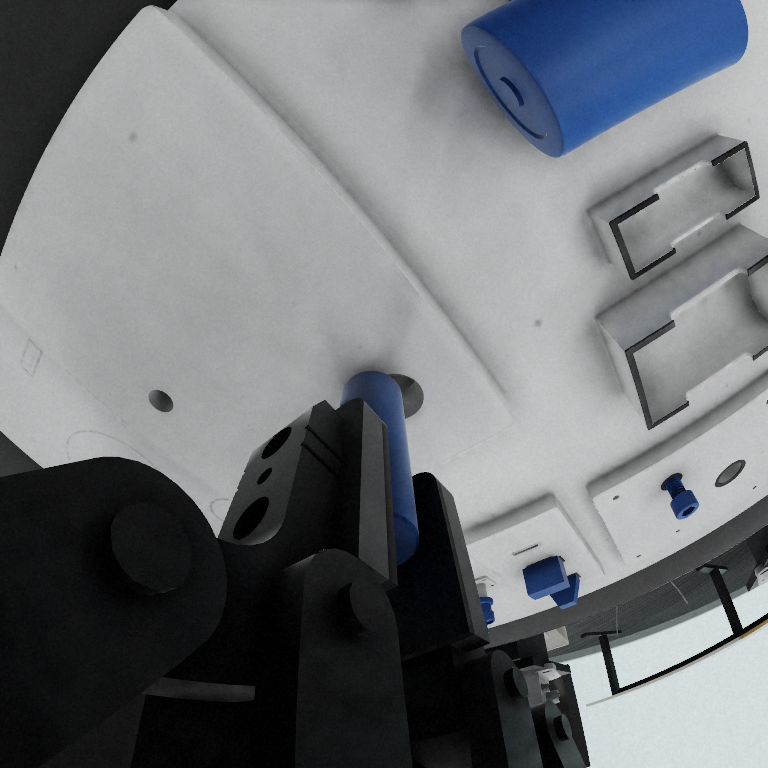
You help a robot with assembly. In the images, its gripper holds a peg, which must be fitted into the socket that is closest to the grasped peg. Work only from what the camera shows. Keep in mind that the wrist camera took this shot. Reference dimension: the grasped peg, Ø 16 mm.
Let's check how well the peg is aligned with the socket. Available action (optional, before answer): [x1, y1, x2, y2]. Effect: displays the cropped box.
[270, 290, 440, 460]
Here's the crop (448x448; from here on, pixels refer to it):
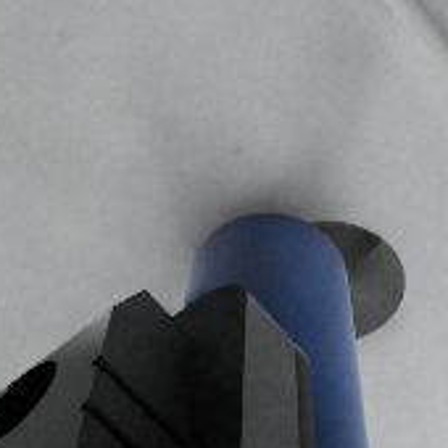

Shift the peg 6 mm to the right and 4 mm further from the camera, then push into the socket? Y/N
No. Tilt the peg's tail end 10.7° further from the camera, pivoting on its leading end. Then make that move, and guide it straight in.

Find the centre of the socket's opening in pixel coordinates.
[325, 286]

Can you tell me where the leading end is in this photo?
[267, 282]

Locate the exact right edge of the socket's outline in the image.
[404, 286]

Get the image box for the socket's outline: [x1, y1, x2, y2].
[246, 222, 404, 344]

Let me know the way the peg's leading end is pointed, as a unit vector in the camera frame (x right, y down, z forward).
[-0.02, -0.45, 0.89]

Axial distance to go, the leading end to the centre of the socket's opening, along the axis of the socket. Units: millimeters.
4 mm

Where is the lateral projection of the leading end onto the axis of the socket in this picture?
[326, 313]

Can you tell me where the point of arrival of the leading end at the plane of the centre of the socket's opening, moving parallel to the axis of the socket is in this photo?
[268, 255]
